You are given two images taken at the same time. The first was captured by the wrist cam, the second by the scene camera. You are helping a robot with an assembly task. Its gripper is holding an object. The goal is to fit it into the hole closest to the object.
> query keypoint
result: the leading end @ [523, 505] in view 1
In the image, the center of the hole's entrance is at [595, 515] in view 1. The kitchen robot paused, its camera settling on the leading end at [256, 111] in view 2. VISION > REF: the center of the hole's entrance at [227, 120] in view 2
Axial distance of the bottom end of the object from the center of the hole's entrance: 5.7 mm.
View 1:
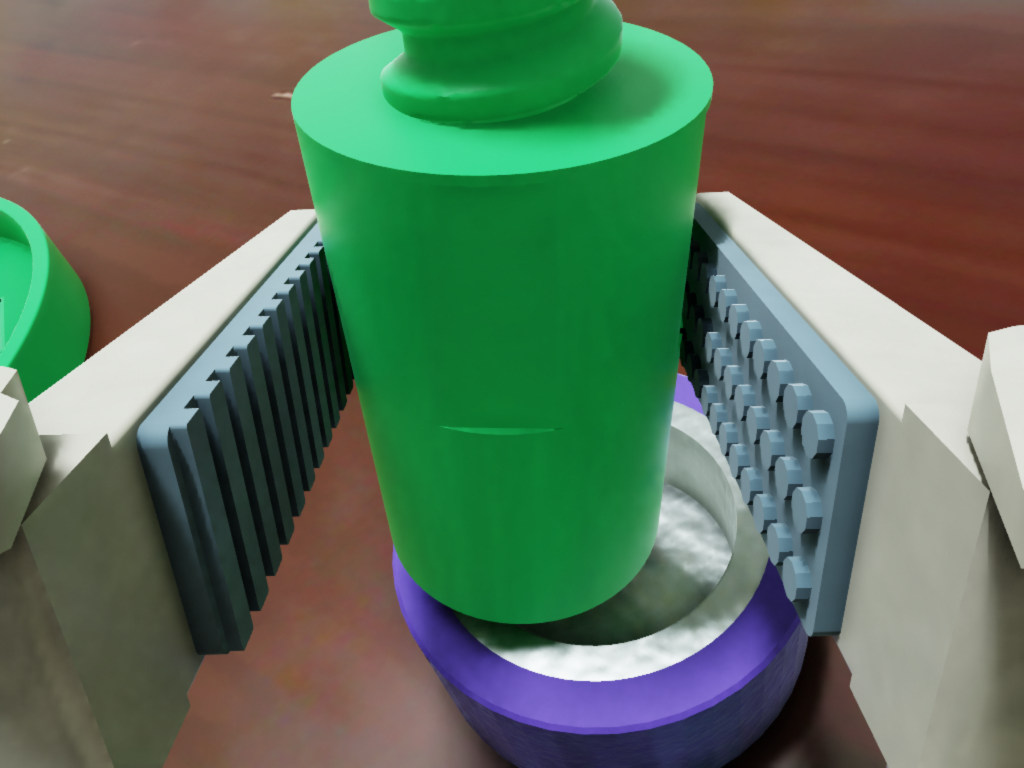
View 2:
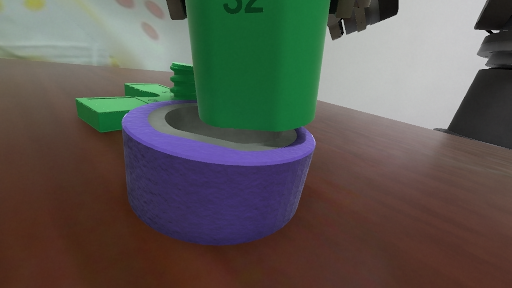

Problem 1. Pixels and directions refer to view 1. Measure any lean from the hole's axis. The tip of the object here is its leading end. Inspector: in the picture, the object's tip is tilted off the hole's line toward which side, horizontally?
Left
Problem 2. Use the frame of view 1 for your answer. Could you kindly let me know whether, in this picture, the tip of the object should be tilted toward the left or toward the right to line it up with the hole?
The tip should be tilted toward the right.
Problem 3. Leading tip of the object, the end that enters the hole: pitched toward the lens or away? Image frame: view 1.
Toward the lens
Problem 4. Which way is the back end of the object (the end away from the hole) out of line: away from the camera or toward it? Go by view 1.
Away from the camera
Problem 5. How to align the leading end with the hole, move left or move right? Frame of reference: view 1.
right
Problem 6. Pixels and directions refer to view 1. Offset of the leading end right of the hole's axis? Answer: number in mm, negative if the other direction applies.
-10.6
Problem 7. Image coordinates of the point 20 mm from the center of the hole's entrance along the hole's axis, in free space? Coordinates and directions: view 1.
[578, 437]
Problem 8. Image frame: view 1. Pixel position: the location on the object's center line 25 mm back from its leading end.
[517, 387]
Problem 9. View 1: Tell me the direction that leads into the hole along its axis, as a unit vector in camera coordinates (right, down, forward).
[0.19, 0.68, 0.71]
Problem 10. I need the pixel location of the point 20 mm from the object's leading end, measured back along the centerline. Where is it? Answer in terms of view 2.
[257, 52]
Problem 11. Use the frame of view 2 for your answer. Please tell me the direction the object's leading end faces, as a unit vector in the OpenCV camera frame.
[0.00, 0.90, 0.43]
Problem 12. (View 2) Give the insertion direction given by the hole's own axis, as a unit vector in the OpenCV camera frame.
[-0.16, 0.92, 0.37]
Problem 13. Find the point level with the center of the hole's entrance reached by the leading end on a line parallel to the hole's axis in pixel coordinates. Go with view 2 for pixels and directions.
[254, 125]
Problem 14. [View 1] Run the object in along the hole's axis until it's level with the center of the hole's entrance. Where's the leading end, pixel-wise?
[530, 525]
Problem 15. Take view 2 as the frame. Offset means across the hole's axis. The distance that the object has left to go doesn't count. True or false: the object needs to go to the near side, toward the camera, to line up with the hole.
False
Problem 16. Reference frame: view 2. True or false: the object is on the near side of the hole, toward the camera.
True
